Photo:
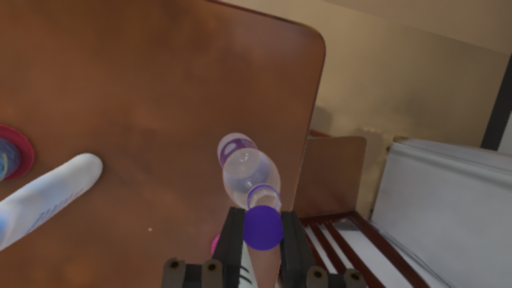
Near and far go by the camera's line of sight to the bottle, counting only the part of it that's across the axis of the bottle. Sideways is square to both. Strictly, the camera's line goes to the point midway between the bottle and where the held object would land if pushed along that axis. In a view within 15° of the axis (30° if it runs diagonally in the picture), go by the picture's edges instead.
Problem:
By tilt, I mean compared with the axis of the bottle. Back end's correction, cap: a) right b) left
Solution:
a
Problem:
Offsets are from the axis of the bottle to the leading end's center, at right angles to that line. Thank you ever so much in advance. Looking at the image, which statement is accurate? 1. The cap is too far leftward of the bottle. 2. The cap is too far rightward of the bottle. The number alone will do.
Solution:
1
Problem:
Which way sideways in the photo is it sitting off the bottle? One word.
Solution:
left
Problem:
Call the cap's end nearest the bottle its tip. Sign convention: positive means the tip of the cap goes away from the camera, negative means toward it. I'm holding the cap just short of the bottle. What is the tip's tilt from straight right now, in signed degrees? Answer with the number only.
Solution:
6
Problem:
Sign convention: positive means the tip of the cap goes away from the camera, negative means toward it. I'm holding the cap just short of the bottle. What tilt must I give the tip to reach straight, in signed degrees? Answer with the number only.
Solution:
-6
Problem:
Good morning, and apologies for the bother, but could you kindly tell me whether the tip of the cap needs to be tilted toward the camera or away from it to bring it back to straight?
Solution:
Toward
